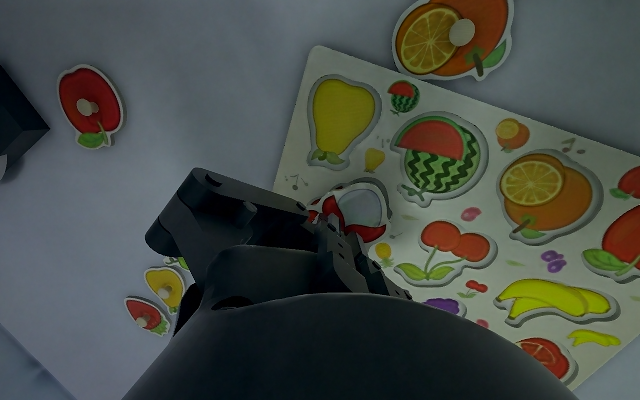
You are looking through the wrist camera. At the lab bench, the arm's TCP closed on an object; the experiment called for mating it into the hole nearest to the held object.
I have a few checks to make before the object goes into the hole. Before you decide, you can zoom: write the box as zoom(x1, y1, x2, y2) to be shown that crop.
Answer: zoom(270, 110, 450, 290)
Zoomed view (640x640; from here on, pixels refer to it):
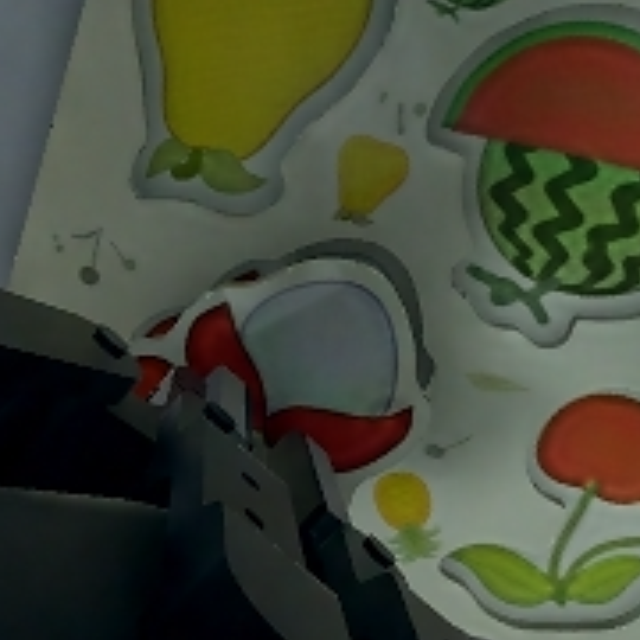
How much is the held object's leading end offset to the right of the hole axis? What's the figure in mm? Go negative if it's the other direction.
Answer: -3
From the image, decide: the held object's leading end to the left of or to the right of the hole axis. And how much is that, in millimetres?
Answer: 3 mm left
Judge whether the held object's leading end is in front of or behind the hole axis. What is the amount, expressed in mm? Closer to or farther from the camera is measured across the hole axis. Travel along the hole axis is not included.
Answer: 3 mm in front
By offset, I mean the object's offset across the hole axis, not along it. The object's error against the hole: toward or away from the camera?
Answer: Toward
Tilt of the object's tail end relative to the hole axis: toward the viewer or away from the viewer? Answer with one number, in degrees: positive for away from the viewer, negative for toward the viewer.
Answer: -6
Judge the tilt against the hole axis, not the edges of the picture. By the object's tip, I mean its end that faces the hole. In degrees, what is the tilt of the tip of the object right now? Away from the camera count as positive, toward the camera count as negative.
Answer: +6°
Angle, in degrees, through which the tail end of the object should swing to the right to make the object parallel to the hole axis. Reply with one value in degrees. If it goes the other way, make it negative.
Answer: -3
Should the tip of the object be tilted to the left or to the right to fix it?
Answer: The tip should be tilted to the right.
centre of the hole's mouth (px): (274, 387)
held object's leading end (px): (250, 427)
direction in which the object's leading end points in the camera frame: [0.11, -0.27, 0.96]
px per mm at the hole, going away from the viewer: 4.1
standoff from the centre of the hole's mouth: 26 mm
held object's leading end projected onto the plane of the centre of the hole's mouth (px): (263, 373)
